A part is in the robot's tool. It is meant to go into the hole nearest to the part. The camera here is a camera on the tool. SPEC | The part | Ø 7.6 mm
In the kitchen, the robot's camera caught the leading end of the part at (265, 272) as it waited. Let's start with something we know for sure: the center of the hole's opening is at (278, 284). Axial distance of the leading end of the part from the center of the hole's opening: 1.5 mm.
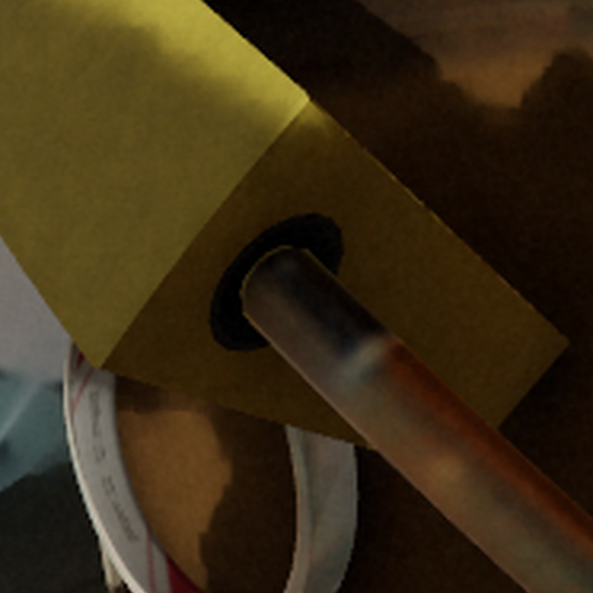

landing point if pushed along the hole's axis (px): (256, 262)
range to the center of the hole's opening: 9.0 cm
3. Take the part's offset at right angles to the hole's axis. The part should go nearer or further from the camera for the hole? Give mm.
Further, 5 mm.
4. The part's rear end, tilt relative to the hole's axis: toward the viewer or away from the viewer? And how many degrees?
away, 8°
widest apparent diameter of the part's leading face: 88 px
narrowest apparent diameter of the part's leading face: 39 px
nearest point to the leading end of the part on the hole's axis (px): (287, 294)
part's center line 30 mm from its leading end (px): (519, 517)
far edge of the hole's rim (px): (304, 312)
